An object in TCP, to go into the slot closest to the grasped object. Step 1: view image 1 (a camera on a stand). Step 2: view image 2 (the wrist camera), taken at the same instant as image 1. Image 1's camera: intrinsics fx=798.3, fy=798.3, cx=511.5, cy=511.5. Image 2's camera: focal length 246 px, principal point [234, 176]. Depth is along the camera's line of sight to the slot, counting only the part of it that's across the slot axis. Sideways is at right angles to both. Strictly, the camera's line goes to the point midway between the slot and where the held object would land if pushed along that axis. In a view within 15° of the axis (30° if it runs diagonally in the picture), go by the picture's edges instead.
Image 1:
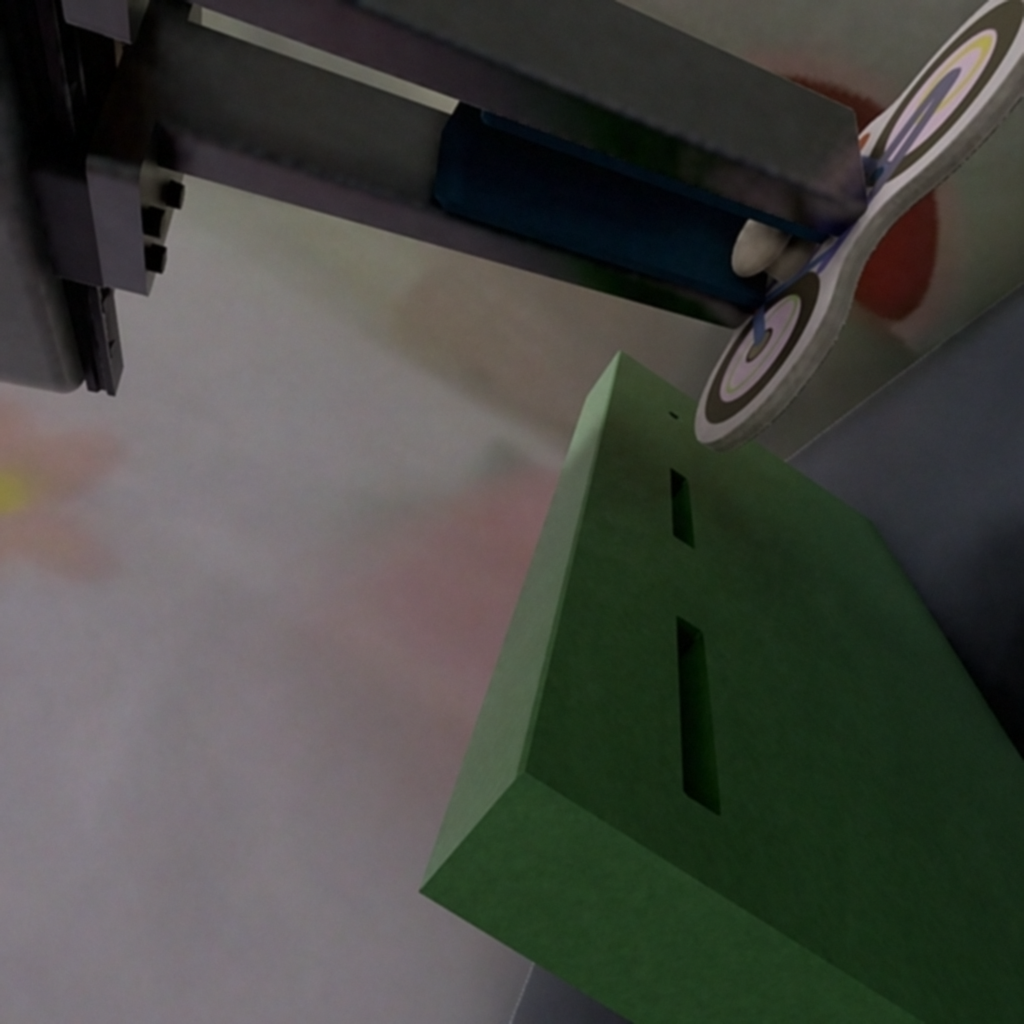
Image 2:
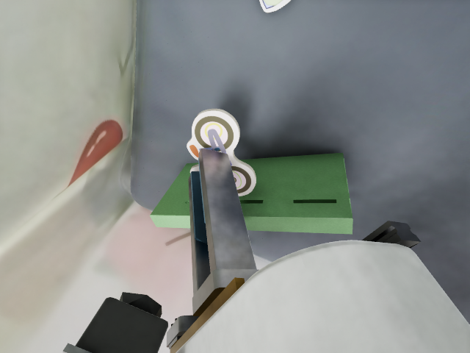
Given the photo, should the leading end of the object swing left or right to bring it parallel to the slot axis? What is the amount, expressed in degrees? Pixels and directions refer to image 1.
left, 1.1°
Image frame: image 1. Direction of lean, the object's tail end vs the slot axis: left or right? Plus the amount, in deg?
left, 1.1°
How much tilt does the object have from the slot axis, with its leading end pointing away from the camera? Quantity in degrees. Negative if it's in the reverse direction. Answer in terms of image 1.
-0.7
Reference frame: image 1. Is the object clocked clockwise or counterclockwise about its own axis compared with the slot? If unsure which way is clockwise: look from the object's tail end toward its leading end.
counterclockwise
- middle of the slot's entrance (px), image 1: [681, 504]
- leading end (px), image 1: [703, 442]
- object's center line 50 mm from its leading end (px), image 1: [934, 138]
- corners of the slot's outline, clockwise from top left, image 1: [670, 467], [688, 479], [695, 550], [673, 535]
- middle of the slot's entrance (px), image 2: [244, 201]
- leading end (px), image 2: [240, 195]
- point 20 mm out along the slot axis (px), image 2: [238, 182]
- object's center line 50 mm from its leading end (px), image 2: [221, 138]
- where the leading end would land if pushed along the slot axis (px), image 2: [243, 204]
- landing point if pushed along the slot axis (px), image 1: [663, 492]
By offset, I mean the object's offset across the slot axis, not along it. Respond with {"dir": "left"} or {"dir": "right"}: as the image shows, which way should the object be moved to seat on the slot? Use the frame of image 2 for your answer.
{"dir": "right"}
